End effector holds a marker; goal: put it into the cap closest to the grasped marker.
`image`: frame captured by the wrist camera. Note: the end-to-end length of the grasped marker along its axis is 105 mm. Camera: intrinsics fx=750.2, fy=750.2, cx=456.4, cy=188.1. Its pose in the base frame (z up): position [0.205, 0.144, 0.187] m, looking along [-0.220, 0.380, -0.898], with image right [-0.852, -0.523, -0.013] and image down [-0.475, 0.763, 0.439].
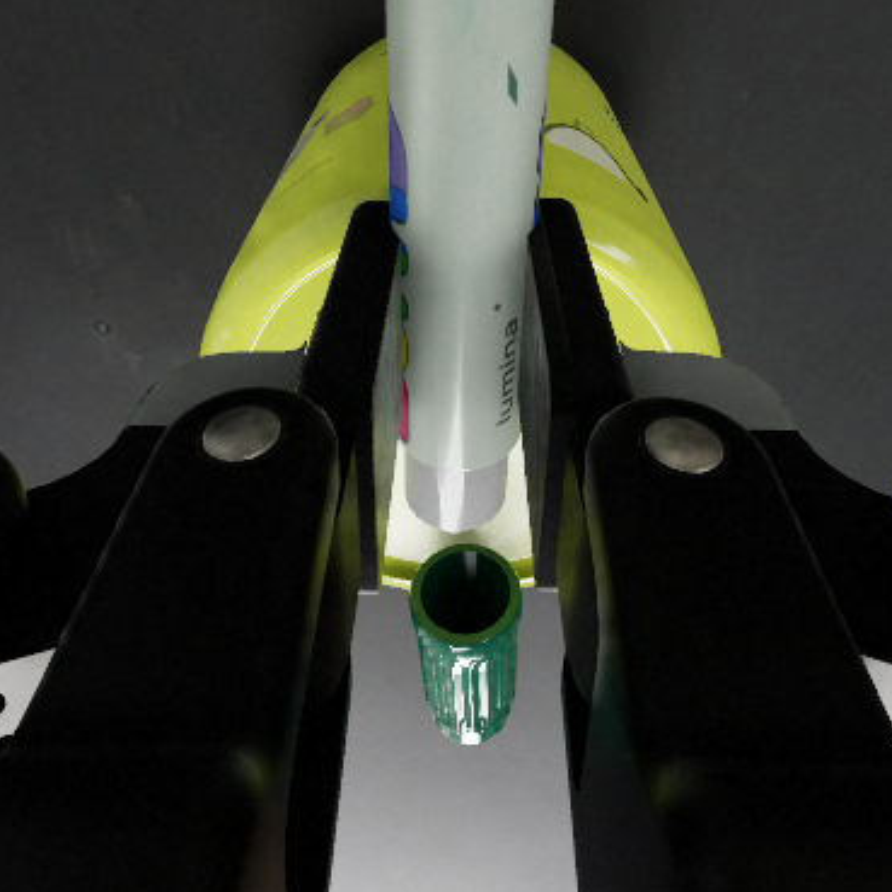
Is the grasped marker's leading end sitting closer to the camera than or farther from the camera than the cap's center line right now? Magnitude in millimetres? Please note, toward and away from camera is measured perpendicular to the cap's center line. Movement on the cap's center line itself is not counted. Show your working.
Leading end at (453, 528), cap at (465, 590)
Gap along the axis ≈ 26.4 mm
Pushed straight in, it lands at (460, 649)
Its miss has a component of 57.9 px closer to the camera
Scale that way ≈ 5.99 px/mm
Offset = 57.9 / 5.99 = 9.7 mm
So: closer, 9.7 mm
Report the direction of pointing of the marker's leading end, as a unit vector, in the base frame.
[-0.51, 0.86, 0.01]
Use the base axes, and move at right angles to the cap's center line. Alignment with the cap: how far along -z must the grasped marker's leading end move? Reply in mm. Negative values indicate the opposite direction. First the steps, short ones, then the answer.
Move right ≈ 1.2 mm, along [-0.83, -0.56, -0.06]
Move farther from the camera ≈ 9.7 mm, along [0.05, 0.03, -1.00]
z: 1.2 × -0.06 + 9.7 × -1.0 = -9.8 mm
So: +9.8
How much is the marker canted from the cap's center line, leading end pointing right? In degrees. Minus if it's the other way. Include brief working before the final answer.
Leading end at (453, 528)
50 mm back along its center line: (462, 204)
If it were straight, that would be at (434, 206)
The difference has a component of 27.7 px right
At about 9.19 px/mm, that's 27.7 / 9.19 = 3.0 mm
Its rear end leans asin(3.0 / 50) = 3° that way, so its leading end points left
So: -3
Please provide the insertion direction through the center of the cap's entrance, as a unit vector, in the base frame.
[-0.56, 0.83, 0.00]
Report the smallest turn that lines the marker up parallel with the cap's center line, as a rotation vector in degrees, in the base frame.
[0, 0, 3]
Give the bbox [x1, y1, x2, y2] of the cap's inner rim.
[420, 551, 510, 633]
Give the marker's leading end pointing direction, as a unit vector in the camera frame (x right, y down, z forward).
[-0.02, 0.90, 0.43]
